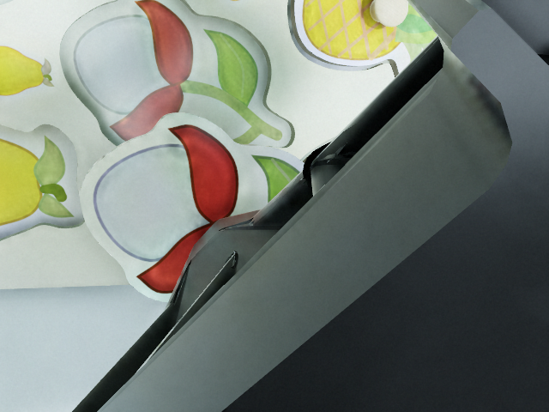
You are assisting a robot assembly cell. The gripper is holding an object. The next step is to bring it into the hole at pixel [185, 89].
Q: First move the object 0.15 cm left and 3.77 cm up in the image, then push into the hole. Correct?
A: No. Swing the object's tail end 5° right, pivoting on its leading end. Then make that move, and push it straight in.
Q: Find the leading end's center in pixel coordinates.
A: [223, 226]
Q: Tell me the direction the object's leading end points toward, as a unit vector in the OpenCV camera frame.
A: [-0.29, -0.19, 0.94]
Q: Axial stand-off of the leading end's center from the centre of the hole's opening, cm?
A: Can't tell exactly from nearly end-on: probably 2.20 to 4.20 cm. A look from the side would settle it.
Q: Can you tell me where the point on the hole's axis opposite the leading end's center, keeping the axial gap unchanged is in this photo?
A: [216, 86]
